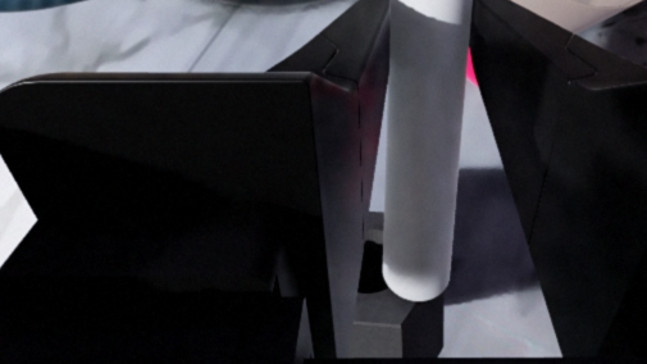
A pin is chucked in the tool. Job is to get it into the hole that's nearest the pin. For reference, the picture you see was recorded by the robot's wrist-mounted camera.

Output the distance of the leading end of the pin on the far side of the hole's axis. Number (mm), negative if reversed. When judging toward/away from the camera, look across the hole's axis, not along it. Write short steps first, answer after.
Leading end at (416,269), hole at (369,258)
Gap along the axis ≈ 1.6 mm
Pushed straight in, it lands at (416,274)
Its miss has a component of 17.5 px towards the camera
Scale that way ≈ 2.87 px/mm
Offset = 17.5 / 2.87 = 6.1 mm
Answer: -6.1
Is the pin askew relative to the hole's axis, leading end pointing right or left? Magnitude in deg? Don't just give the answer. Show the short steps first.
Leading end at (416,269)
50 mm back along its center line: (424,121)
If it were straight, that would be at (413,121)
The difference has a component of 10.8 px right
At about 3.75 px/mm, that's 10.8 / 3.75 = 2.9 mm
Its tail end leans asin(2.9 / 50) = 3° that way, so its leading end points left
Answer: 3° left
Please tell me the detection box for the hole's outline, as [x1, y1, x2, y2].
[332, 229, 406, 293]
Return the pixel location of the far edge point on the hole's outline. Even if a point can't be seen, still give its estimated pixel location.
(370,229)
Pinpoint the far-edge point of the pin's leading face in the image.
(413,242)
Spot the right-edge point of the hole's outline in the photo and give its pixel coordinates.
(406,257)
